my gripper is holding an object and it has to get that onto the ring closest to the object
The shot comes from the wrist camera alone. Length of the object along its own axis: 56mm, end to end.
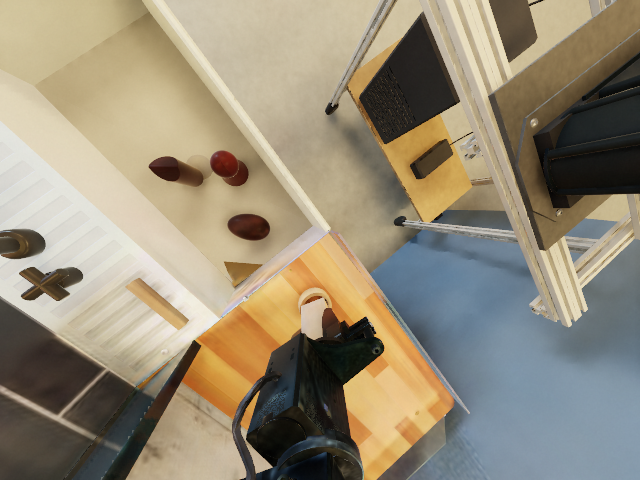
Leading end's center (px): (316, 311)
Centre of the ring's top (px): (316, 308)
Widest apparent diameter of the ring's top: 34 px
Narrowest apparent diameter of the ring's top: 29 px
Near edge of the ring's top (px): (310, 293)
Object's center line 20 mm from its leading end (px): (318, 323)
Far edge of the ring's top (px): (321, 321)
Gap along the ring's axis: 7.5 mm
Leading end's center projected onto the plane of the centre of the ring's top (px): (315, 308)
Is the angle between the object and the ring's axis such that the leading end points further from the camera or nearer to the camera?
Nearer
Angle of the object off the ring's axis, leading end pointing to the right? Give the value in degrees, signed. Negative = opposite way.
8.3
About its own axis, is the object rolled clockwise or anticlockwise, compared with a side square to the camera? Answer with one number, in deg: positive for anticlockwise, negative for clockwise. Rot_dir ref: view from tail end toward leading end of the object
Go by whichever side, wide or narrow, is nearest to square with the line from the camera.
13.8
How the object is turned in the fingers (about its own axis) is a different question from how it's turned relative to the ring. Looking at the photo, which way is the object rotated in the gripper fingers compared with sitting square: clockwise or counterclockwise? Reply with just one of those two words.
clockwise
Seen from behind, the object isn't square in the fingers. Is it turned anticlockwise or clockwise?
clockwise
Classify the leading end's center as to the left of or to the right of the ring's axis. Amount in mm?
0.7 mm left
